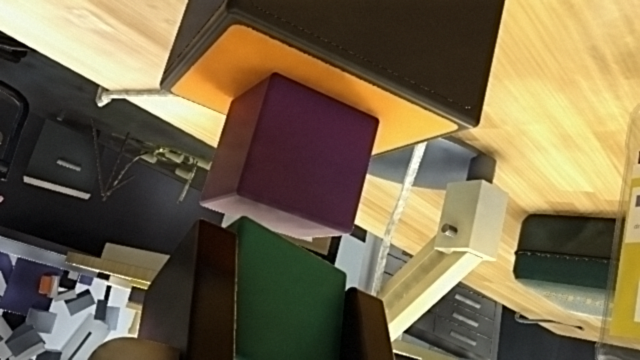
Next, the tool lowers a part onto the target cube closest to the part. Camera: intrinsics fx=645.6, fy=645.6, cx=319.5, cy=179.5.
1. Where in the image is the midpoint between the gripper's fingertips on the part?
(269, 295)
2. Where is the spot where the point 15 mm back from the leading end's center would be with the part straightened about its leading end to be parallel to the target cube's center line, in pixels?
(236, 344)
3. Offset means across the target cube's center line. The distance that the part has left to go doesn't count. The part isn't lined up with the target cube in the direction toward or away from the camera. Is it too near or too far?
Too near
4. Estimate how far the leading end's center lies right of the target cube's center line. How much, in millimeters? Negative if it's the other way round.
0
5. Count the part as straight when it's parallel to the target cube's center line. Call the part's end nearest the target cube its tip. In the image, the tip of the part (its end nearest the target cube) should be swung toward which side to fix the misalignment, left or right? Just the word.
right
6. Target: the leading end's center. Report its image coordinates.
(258, 267)
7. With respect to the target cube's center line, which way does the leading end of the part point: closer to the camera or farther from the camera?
farther
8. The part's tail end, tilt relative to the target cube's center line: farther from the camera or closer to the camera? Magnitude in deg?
closer, 26 degrees
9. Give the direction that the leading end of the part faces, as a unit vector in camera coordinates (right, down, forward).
[0.10, -0.76, 0.64]
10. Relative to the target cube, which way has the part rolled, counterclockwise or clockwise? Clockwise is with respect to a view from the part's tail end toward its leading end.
clockwise
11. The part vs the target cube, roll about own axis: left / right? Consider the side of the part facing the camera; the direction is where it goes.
right
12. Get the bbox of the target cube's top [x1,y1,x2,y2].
[196, 193, 354, 239]
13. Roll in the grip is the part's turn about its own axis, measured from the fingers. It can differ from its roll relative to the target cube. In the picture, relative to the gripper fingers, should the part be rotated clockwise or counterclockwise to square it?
It should be rotated counterclockwise.
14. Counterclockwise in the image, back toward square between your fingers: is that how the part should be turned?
Yes
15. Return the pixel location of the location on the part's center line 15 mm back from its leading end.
(244, 338)
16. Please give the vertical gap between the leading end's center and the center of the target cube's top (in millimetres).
11 mm
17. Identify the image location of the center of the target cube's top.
(271, 219)
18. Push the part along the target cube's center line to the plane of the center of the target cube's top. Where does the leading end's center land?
(272, 215)
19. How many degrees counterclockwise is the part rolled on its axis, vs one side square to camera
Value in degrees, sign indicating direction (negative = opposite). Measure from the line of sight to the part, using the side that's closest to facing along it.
-31
